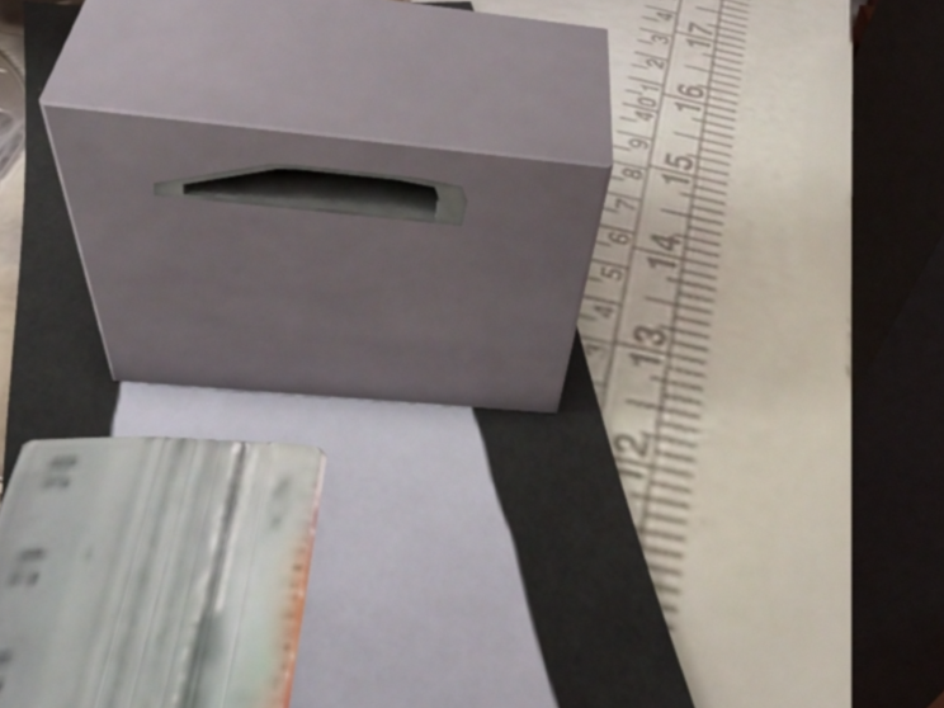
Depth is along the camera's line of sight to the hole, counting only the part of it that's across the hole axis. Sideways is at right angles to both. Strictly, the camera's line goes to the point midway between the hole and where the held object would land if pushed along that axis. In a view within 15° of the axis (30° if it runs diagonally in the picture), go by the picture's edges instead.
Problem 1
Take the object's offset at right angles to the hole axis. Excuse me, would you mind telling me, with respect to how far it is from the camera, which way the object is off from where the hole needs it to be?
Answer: Too near the camera
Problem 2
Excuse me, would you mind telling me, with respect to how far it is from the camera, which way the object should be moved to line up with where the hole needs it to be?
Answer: Farther from the camera
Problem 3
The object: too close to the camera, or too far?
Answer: Too close
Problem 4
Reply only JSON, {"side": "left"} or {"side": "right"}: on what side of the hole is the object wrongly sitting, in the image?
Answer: {"side": "left"}
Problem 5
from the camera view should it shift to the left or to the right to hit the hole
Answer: to the right
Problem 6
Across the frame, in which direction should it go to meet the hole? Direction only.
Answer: right
